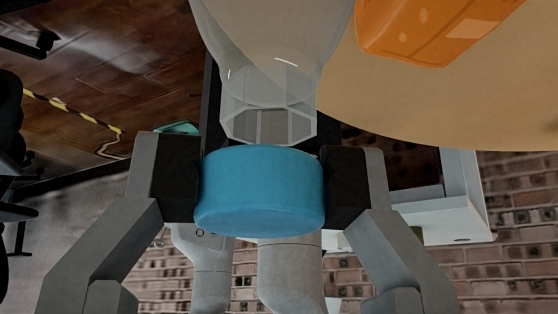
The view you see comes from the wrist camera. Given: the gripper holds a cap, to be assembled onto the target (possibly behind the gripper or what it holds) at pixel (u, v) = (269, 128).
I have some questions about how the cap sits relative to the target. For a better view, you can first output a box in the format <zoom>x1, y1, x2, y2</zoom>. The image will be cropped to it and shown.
<zoom>170, 80, 350, 260</zoom>
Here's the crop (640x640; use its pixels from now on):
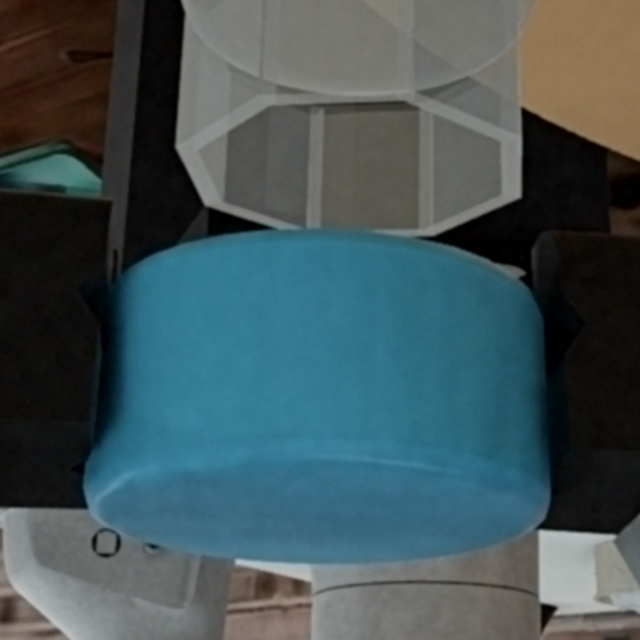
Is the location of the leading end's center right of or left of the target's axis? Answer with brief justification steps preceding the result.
Leading end at (323, 313), target at (355, 173)
Gap along the axis ≈ 9.9 mm
Pushed straight on, it lands at (327, 186)
Its miss has a component of 27.7 px left
Scale that way ≈ 13.78 px/mm
Offset = 27.7 / 13.78 = 2.0 mm
=> Left
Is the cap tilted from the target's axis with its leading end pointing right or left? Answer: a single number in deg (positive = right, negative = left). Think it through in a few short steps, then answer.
Leading end at (323, 313)
10 mm back along its center line: (320, 449)
If it were straight, that would be at (319, 451)
The difference has a component of 1.0 px right
At about 14.69 px/mm, that's 1.0 / 14.69 = 0.1 mm
Its tail end leans asin(0.1 / 10) = 1° that way, so its leading end points left
=> -1
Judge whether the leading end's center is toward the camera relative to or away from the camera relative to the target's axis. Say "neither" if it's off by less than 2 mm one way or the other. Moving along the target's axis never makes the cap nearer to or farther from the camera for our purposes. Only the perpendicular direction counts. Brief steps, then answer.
Leading end at (323, 313), target at (355, 173)
Gap along the axis ≈ 9.9 mm
Pushed straight on, it lands at (327, 186)
Its miss has a component of 14.4 px away from the camera
Scale that way ≈ 5.86 px/mm
Offset = 14.4 / 5.86 = 2.5 mm
=> Away
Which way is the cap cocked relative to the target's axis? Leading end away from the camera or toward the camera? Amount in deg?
Away, 2°
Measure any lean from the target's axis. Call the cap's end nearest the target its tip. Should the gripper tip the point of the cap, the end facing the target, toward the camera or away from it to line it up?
Toward the camera
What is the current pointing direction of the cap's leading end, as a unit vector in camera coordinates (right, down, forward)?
[0.00, -0.92, 0.39]
